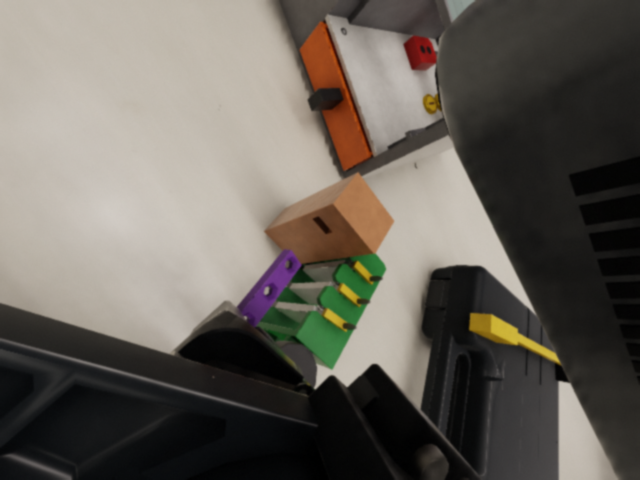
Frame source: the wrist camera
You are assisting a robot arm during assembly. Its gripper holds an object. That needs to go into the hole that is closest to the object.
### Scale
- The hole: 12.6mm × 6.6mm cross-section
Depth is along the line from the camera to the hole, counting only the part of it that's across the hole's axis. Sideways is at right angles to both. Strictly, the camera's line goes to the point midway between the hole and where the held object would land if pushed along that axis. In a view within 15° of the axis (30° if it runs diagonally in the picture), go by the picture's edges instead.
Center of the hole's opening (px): [322, 225]
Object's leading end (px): [293, 257]
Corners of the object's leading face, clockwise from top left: [284, 248], [291, 249], [302, 265], [294, 263]
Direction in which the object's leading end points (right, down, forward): [0.51, -0.69, 0.51]
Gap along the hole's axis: 2.5 cm
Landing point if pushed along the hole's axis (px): [317, 226]

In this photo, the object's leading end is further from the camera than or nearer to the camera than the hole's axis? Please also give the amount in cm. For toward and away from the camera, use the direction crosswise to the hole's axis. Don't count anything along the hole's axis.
Further, 0.4 cm

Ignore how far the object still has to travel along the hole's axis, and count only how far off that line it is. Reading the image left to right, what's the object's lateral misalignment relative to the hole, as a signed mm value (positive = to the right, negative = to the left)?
-2 mm

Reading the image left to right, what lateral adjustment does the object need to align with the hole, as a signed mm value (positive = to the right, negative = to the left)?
+2 mm

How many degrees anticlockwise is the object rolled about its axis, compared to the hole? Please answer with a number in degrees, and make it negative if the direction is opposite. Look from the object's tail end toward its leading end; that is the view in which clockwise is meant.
-17

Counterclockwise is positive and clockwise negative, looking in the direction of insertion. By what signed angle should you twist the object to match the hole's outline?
+17°

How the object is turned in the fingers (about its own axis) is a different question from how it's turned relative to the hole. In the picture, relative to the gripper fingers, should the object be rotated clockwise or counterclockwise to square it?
It should be rotated counterclockwise.

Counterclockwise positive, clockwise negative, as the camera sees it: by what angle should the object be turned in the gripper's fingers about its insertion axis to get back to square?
15°
